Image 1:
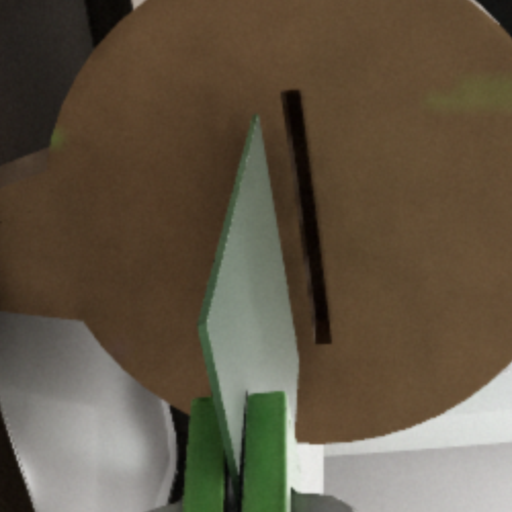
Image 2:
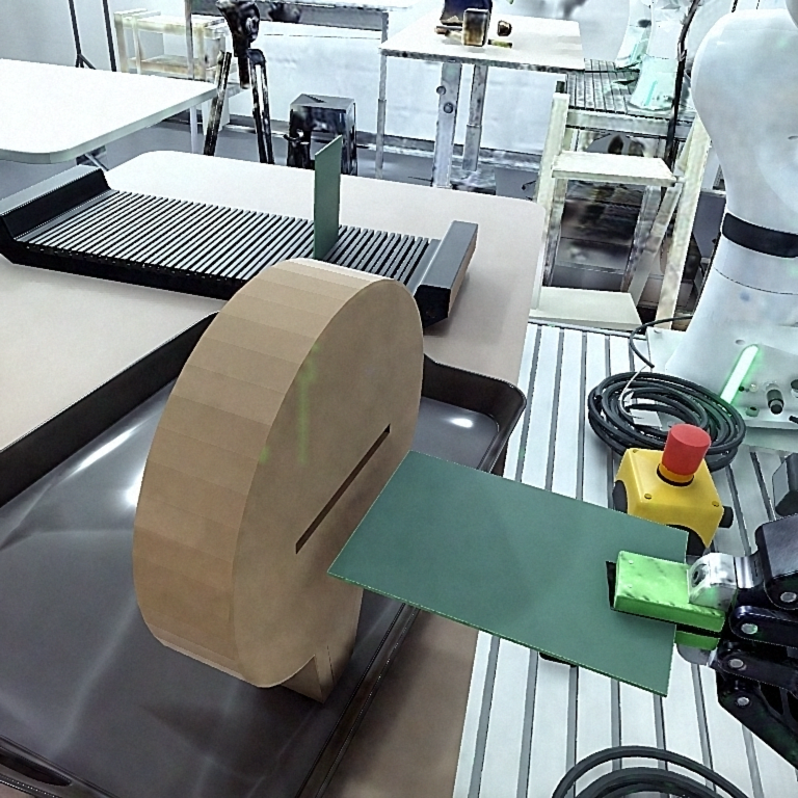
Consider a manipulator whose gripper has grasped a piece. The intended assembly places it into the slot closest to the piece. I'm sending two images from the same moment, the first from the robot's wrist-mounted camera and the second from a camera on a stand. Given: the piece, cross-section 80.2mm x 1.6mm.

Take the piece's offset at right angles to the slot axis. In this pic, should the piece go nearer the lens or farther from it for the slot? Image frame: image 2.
Nearer
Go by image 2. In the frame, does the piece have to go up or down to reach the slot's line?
It has to go up in the frame.
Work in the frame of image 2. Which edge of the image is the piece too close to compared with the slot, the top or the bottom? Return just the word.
bottom
